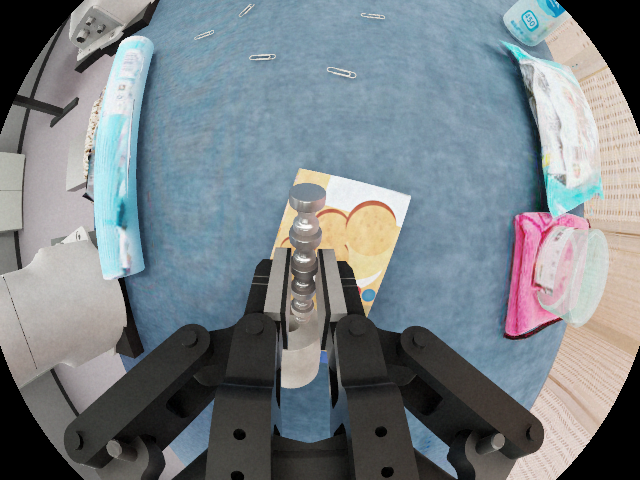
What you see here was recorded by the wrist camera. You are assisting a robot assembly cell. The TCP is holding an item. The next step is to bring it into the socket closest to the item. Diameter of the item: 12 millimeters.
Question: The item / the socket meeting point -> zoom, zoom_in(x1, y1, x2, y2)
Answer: zoom_in(250, 250, 360, 360)
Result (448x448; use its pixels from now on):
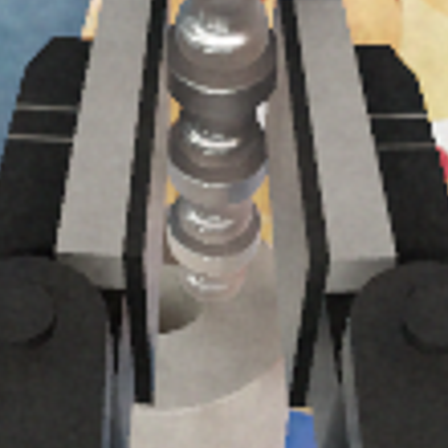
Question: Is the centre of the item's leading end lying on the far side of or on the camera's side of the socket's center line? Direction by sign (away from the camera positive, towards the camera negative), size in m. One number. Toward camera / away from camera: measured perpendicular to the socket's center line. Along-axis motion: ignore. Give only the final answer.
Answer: 0.000
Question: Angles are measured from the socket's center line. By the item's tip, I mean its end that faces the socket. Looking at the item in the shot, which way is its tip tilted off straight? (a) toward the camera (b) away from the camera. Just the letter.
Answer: b
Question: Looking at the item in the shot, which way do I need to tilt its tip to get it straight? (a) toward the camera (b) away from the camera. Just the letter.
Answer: a
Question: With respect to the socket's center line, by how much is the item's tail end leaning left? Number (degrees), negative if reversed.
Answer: 0
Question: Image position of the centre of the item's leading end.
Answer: (212, 278)
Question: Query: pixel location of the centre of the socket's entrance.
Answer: (158, 297)
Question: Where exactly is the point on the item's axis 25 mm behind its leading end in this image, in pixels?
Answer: (215, 179)
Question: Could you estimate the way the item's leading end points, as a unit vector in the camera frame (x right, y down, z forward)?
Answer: [-0.08, 0.74, 0.67]
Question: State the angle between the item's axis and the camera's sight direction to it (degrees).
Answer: 28
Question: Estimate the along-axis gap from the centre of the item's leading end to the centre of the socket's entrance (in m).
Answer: 0.004
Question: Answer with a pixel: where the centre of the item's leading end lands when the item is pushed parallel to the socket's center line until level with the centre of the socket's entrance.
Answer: (212, 296)
